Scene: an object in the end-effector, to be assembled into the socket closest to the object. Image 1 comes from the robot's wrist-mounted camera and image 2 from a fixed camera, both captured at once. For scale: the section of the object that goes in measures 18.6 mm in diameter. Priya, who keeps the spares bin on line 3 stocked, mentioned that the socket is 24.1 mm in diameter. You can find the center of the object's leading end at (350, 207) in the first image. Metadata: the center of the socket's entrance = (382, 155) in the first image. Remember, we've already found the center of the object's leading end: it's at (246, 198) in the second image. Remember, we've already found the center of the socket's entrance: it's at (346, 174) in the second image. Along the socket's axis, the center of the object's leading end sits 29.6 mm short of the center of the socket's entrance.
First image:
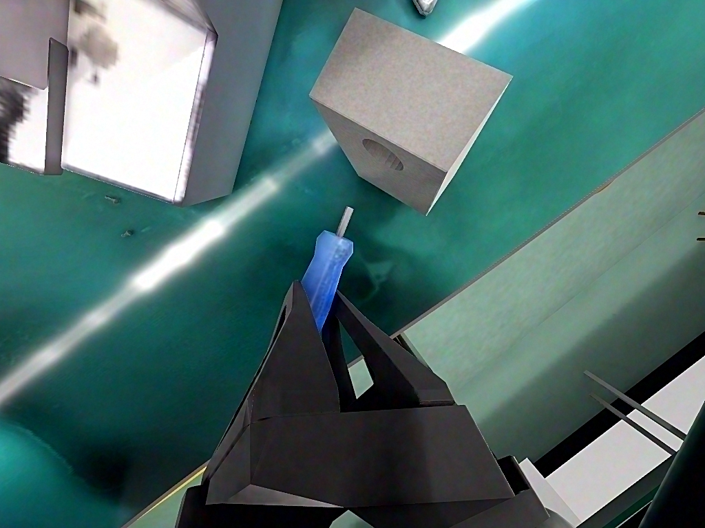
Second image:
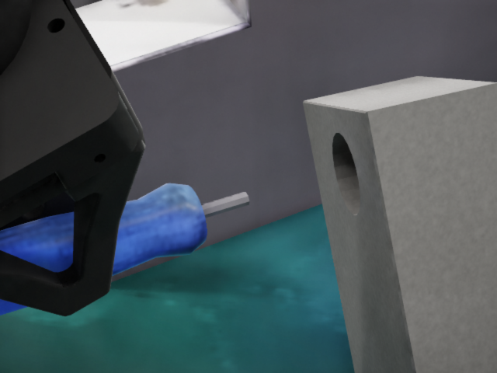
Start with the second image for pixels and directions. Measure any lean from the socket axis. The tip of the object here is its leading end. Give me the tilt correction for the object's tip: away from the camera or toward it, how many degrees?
Toward the camera, 9°
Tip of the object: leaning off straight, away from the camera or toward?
Away
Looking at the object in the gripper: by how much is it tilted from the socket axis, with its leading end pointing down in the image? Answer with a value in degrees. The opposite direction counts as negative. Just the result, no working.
-4
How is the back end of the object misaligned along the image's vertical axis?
Tilted down
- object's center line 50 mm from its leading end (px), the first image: (316, 293)
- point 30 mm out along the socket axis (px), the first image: (350, 208)
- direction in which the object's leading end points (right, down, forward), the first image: [0.38, -0.91, -0.18]
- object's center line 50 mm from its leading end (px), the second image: (79, 248)
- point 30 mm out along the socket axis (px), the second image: (244, 197)
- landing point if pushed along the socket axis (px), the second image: (346, 175)
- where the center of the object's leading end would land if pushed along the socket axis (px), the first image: (382, 155)
